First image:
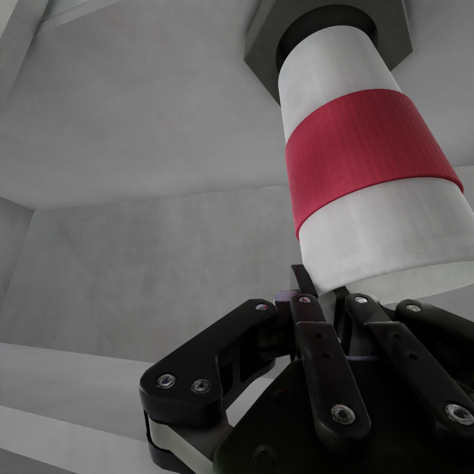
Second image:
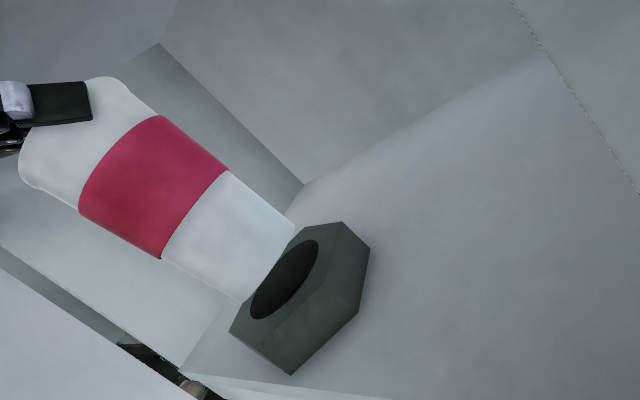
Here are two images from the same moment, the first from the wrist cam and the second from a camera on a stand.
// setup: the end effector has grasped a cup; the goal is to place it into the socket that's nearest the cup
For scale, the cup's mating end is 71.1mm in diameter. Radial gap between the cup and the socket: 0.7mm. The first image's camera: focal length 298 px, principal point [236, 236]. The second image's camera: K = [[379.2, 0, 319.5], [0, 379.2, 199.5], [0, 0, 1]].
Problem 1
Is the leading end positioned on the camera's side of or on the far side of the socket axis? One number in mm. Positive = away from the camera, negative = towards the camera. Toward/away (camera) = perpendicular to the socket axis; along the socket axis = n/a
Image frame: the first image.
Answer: 0.6
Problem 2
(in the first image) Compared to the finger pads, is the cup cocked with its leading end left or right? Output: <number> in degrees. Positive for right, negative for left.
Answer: -7.1
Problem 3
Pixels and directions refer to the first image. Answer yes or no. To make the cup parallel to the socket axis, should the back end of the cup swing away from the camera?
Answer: Yes
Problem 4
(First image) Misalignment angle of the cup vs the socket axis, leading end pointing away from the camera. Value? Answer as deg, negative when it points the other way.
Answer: 1.6
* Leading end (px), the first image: [324, 73]
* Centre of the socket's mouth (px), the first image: [324, 56]
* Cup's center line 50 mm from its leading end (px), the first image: [341, 126]
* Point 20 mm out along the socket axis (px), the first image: [325, 77]
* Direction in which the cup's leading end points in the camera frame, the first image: [-0.11, -0.91, 0.41]
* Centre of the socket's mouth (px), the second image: [283, 277]
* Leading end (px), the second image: [268, 263]
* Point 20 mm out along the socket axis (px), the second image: [264, 260]
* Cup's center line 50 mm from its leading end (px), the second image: [211, 224]
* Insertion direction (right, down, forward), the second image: [0.69, 0.67, 0.28]
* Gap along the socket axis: 16.1 mm
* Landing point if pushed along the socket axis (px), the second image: [284, 276]
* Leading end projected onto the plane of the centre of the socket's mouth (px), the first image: [324, 57]
